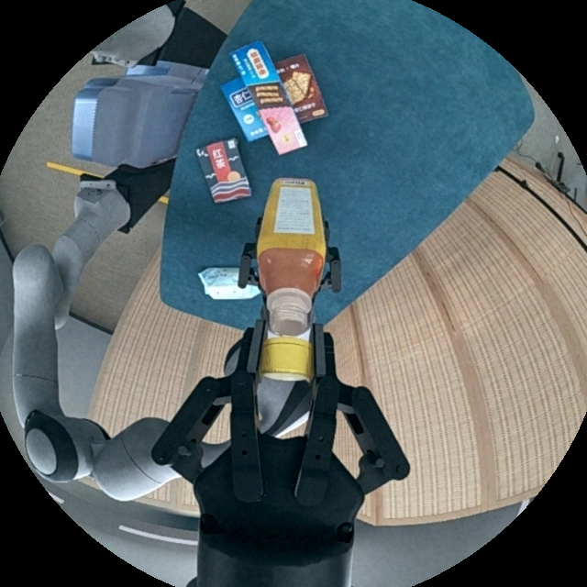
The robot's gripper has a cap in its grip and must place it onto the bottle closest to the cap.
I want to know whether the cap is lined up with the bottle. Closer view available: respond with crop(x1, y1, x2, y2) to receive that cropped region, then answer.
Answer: crop(240, 280, 350, 390)
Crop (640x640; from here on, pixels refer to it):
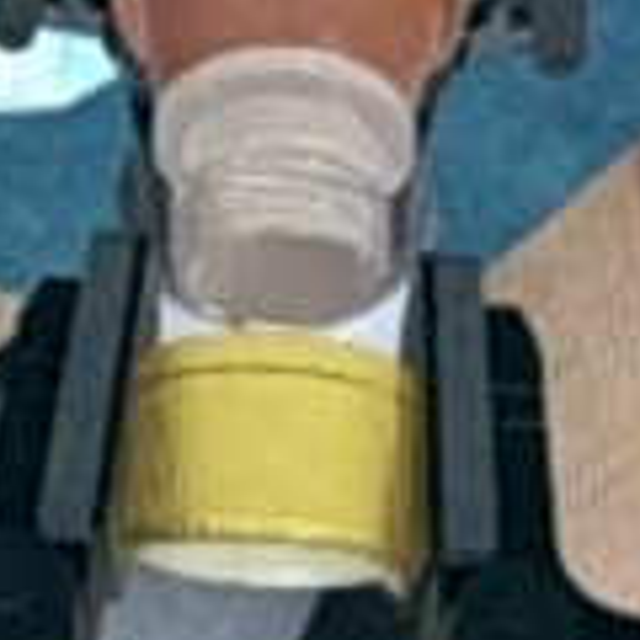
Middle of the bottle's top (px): [278, 282]
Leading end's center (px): [276, 377]
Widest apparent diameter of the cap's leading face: 278 px
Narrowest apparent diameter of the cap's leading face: 88 px
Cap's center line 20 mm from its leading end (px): [265, 553]
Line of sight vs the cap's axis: 72 deg
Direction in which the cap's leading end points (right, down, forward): [0.05, -0.85, 0.53]
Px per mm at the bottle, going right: 8.4
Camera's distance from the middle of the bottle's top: 15.1 cm
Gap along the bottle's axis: 13.7 mm
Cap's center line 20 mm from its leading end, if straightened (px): [271, 547]
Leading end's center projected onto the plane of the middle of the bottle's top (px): [280, 271]
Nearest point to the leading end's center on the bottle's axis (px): [275, 386]

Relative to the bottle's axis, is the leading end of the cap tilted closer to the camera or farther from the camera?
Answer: Closer

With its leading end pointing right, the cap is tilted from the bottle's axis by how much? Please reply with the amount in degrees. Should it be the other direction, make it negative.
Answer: 2

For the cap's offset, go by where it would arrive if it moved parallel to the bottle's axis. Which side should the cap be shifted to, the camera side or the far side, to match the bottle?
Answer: The far side, 2.5 mm.
